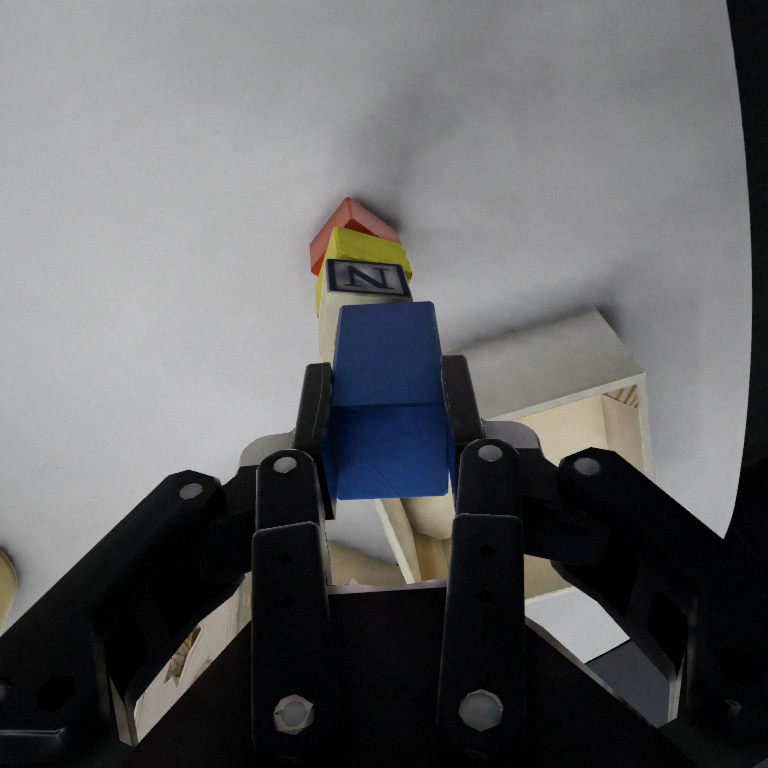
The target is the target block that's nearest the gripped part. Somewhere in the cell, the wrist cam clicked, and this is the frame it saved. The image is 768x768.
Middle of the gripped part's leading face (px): x=388, y=343
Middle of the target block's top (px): x=365, y=332
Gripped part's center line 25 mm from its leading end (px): x=388, y=385
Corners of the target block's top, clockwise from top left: x=327, y=290, x=414, y=297, x=400, y=371, x=319, y=366
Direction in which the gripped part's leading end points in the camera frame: [0.00, -0.52, 0.85]
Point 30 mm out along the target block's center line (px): x=374, y=379
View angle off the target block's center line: 30 degrees
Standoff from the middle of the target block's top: 22 mm
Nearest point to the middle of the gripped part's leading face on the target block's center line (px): x=371, y=366
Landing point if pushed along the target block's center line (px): x=381, y=311

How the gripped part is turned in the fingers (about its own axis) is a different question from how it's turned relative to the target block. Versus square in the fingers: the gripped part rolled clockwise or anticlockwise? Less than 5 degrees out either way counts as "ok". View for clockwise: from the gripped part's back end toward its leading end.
ok

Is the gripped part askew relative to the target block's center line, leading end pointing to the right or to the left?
Right

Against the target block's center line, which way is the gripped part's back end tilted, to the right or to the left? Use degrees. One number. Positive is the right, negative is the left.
-6

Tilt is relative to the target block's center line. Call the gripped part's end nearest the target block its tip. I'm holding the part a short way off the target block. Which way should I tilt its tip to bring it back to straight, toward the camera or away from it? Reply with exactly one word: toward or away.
toward

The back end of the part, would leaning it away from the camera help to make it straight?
Yes

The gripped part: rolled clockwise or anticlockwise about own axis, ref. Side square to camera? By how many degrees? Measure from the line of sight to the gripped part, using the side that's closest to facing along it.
2 degrees anticlockwise

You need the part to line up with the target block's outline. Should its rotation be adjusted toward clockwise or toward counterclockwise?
It should be adjusted toward clockwise.

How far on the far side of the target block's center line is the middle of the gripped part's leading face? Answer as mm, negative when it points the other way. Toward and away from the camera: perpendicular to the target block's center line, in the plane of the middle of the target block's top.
-7

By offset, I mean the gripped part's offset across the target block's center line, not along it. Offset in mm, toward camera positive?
7 mm
